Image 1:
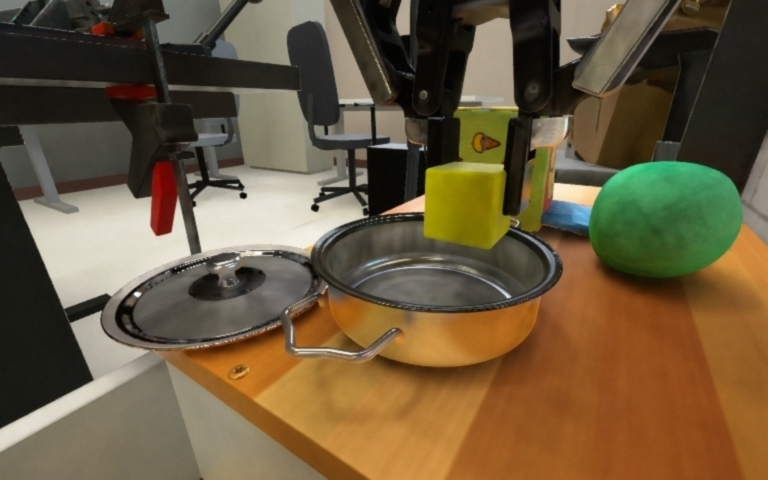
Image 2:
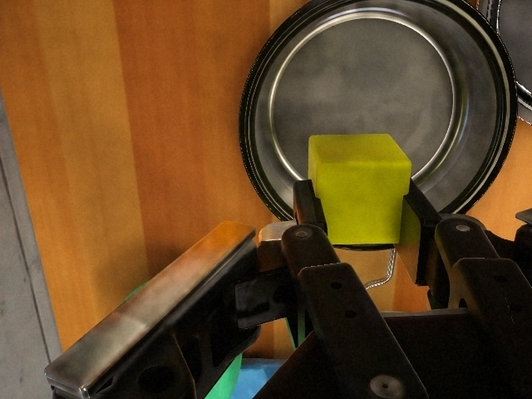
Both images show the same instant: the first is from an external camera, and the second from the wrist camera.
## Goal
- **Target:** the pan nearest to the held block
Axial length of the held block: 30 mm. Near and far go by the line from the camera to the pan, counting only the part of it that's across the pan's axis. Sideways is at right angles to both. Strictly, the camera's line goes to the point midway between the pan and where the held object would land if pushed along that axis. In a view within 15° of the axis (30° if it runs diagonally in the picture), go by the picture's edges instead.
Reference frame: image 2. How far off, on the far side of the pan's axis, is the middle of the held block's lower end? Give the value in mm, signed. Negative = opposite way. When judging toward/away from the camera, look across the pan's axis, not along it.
7.3
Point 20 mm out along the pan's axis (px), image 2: (389, 146)
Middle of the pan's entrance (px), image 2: (376, 130)
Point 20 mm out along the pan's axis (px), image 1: (433, 199)
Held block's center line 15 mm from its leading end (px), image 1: (469, 201)
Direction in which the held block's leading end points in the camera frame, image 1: [0.01, 0.94, 0.33]
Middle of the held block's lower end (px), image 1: (467, 234)
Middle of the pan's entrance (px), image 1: (431, 245)
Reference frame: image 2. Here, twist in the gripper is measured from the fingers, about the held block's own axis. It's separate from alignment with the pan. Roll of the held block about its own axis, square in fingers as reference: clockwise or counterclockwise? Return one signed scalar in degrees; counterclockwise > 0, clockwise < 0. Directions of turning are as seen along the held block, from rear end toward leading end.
-1
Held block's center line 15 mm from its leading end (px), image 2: (354, 187)
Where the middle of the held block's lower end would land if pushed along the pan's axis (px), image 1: (466, 239)
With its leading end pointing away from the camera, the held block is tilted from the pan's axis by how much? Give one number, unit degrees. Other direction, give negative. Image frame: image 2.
-2
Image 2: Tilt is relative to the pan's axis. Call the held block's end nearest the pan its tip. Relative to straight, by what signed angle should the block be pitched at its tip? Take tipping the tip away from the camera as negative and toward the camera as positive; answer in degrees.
-2°
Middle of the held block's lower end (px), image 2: (347, 171)
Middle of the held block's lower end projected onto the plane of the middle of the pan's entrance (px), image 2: (346, 169)
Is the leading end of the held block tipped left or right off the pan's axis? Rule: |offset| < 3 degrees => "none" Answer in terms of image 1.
none
